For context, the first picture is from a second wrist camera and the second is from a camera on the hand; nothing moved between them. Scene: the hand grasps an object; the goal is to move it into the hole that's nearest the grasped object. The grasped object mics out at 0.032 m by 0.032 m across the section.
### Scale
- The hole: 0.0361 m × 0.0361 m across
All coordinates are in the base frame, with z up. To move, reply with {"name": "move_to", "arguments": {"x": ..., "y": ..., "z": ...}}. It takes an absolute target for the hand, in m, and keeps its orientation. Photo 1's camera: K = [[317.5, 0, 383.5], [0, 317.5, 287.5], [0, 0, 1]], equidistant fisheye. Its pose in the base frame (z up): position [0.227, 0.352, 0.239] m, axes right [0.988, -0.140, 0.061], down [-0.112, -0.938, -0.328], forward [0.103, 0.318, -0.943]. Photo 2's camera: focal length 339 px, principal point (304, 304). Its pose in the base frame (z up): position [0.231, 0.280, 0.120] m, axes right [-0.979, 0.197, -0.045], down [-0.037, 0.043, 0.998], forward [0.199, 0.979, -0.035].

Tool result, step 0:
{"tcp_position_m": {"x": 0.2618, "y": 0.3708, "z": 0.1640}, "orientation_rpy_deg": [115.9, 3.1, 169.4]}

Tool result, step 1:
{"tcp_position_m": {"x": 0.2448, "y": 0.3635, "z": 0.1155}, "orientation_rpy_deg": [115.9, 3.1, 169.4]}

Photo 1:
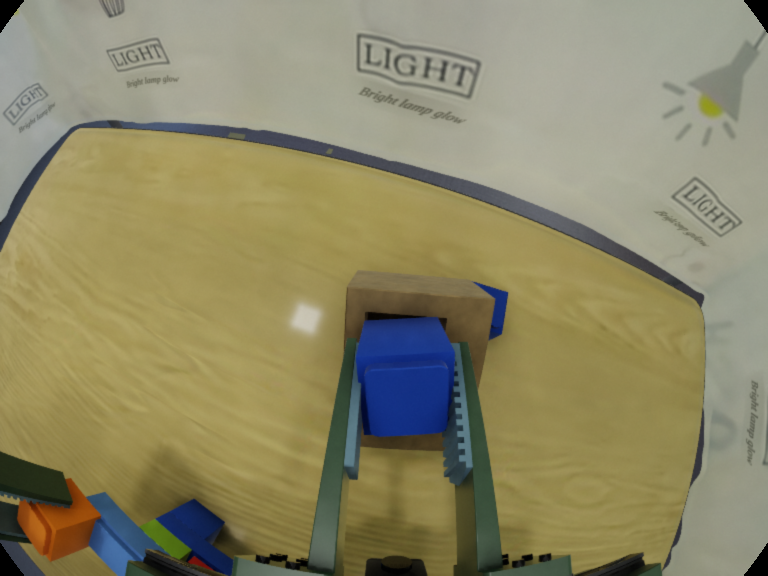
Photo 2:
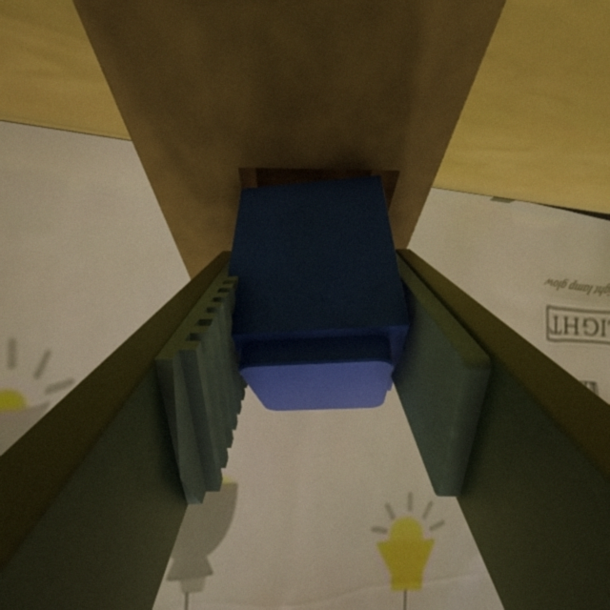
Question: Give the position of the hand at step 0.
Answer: {"x": 0.2618, "y": 0.3708, "z": 0.1640}
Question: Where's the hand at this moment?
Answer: {"x": 0.2448, "y": 0.3635, "z": 0.1155}
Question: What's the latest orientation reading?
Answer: [115.9, 3.1, 169.4]
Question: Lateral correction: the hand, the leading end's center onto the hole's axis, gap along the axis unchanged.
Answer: {"name": "move_to", "arguments": {"x": 0.2448, "y": 0.3630, "z": 0.1152}}
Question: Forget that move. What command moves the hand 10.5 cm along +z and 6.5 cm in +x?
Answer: {"name": "move_to", "arguments": {"x": 0.3098, "y": 0.3635, "z": 0.2205}}
